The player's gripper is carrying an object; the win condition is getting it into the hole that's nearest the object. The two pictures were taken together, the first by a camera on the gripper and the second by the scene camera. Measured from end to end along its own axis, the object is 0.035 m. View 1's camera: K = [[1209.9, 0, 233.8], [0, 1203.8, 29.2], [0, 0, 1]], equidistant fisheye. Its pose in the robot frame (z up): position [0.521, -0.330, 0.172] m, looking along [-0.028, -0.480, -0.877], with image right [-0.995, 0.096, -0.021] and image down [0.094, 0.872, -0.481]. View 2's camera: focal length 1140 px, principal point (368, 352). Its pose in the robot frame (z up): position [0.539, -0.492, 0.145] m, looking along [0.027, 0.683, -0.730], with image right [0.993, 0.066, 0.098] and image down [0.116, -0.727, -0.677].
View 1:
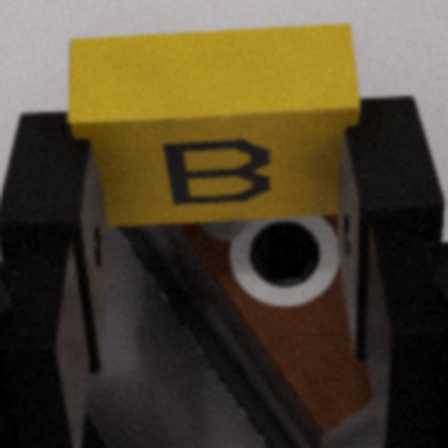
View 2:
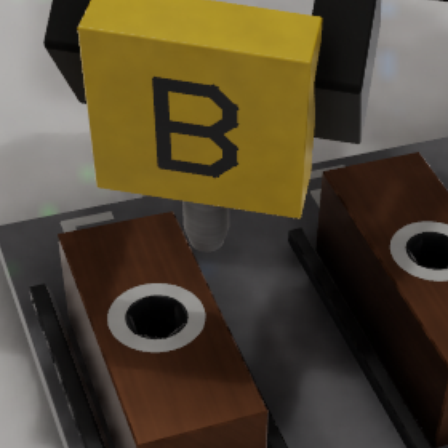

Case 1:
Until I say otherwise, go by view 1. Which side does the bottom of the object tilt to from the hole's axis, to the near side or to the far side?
near side
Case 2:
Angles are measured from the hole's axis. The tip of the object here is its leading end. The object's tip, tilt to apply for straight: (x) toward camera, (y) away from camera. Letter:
y
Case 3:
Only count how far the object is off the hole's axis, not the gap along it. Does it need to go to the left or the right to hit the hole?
right
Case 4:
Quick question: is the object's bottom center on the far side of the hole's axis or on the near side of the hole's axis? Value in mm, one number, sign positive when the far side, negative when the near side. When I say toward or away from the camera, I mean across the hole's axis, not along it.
-1.2
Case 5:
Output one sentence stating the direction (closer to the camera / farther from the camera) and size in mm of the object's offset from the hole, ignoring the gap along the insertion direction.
The object is 1.2 mm closer to the camera.
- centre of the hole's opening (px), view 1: (285, 254)
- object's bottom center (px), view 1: (225, 223)
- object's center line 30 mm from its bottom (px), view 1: (214, 98)
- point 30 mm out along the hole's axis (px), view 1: (290, 165)
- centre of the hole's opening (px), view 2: (156, 316)
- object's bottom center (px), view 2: (206, 241)
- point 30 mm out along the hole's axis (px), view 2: (147, 149)
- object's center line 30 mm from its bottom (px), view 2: (203, 58)
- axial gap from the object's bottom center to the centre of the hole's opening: 15.3 mm
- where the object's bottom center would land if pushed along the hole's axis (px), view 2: (207, 319)
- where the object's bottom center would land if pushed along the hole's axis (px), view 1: (228, 263)
